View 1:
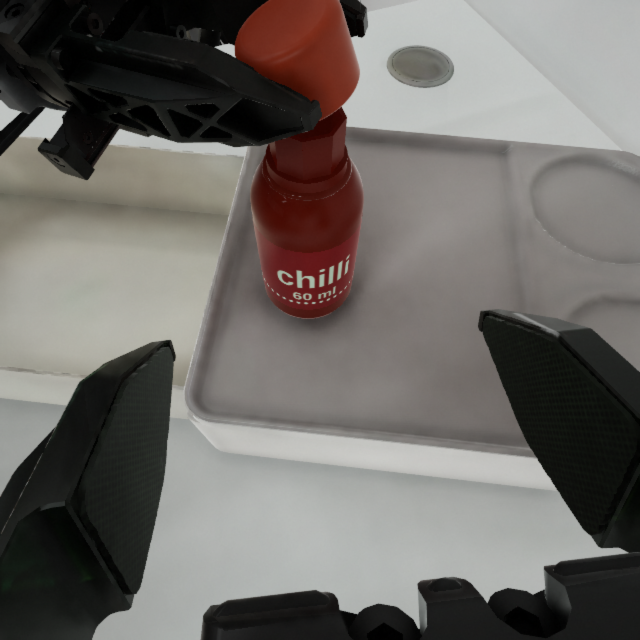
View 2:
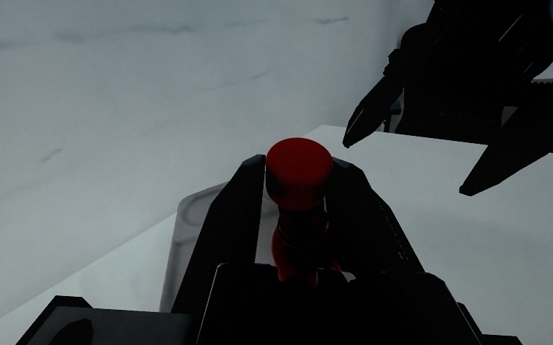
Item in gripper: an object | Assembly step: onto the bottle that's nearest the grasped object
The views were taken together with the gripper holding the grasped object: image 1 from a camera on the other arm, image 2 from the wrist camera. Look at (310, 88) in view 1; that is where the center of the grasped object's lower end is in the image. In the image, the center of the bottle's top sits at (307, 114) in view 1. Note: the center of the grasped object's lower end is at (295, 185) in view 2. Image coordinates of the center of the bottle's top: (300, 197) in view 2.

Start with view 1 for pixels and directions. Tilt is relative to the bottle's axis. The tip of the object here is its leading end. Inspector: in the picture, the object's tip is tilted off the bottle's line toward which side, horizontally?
Right

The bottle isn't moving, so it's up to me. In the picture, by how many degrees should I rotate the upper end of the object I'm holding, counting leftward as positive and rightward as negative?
-21°

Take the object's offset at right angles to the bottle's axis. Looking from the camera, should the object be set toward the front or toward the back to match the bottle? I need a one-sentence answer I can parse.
It should be set toward the front.

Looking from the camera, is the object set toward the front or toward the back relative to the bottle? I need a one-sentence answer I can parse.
It is set toward the back.

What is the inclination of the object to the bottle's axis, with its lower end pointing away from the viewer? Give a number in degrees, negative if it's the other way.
2

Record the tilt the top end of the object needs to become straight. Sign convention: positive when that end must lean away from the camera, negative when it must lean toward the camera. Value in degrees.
2°

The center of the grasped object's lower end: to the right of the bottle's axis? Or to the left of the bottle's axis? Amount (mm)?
1.2 mm right

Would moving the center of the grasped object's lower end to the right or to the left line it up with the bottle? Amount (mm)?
1.2 mm left
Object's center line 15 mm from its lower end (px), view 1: (290, 40)
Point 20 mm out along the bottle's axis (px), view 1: (306, 49)
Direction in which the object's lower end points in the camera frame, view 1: [0.34, 0.41, 0.85]
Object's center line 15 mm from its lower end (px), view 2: (298, 165)
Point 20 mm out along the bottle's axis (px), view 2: (296, 164)
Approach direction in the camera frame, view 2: [0.15, 0.85, 0.51]
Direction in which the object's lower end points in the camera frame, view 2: [-0.03, 0.65, 0.76]
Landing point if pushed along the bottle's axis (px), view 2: (297, 197)
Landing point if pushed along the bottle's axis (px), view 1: (310, 111)
